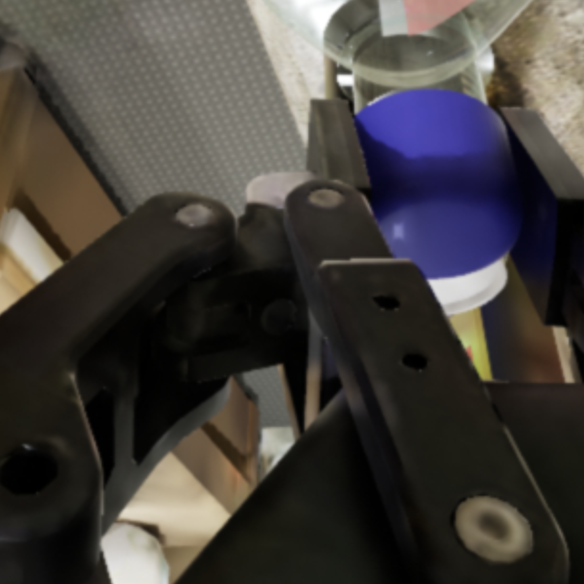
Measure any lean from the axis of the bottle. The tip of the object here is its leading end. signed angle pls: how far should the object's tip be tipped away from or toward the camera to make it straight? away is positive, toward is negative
-4°
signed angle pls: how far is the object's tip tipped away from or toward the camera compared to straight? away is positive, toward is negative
+4°
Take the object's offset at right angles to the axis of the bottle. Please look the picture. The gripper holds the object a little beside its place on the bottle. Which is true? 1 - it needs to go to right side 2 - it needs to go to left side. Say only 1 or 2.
1
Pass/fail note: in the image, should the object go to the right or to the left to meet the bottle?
To the right
